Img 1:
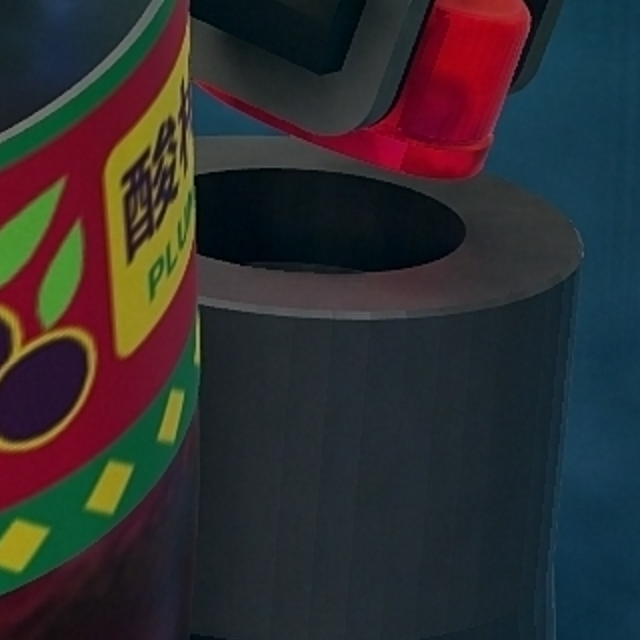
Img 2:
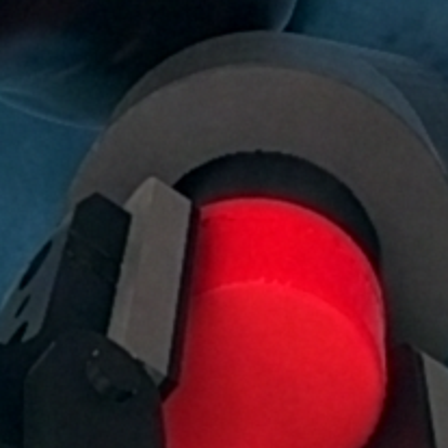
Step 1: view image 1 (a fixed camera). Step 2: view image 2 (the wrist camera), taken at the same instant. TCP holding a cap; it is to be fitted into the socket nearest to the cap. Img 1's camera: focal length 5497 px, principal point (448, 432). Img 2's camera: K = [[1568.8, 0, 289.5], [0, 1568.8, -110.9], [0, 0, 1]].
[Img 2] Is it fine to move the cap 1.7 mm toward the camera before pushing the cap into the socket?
Not yet. Swing the cap's tail end 16 degrees toward the camera, pivoting on its leading end. Then make that move, and slide it straight in.
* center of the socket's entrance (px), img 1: (302, 219)
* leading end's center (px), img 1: (329, 113)
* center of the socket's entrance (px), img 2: (261, 271)
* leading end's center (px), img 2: (256, 310)
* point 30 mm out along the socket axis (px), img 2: (258, 347)
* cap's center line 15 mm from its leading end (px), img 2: (251, 384)
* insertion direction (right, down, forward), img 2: [-0.01, -0.04, 1.00]
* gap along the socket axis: 10.9 mm
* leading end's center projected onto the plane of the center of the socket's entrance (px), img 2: (257, 284)
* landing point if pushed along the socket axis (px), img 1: (320, 221)

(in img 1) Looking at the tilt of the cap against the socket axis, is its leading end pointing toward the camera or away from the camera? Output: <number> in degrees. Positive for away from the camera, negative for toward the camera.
-3

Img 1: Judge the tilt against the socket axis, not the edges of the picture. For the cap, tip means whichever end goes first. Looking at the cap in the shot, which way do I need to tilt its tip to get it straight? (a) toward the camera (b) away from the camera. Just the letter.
b
